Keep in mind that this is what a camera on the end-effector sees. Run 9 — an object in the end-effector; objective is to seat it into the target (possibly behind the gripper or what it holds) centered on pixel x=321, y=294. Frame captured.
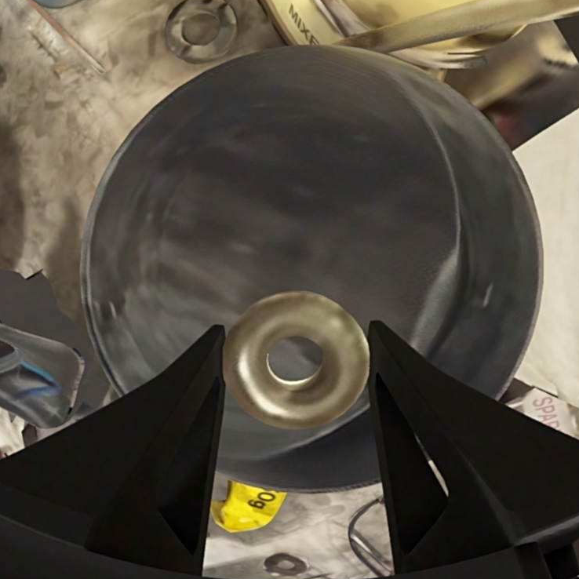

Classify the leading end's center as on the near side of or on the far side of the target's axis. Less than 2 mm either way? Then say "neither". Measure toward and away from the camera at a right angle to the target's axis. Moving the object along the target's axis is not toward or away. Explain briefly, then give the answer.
Leading end at (295,356), target at (321,294)
Gap along the axis ≈ 6.2 mm
Pushed straight in, it lands at (295,349)
Its miss has a component of 49.2 px to the far side
Scale that way ≈ 3.06 px/mm
Offset = 49.2 / 3.06 = 16.1 mm
Final answer: Far side
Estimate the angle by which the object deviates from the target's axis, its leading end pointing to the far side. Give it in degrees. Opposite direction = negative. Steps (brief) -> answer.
Leading end at (295,356)
10 mm back along its center line: (295,364)
If it were straight, that would be at (296,369)
The difference has a component of 4.9 px to the near side
At about 3.28 px/mm, that's 4.9 / 3.28 = 1.5 mm
Its tail end leans asin(1.5 / 10) = 9° that way, so its leading end points to the far side
Final answer: 9
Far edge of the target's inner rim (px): (356,485)
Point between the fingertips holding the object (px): (296,341)
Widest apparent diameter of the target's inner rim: 454 px
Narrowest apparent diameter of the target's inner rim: 435 px
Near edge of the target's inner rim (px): (279,53)
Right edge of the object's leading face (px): (362,343)
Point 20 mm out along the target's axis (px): (328,311)
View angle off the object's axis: 13 deg
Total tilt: 9 deg
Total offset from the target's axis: 19.5 mm
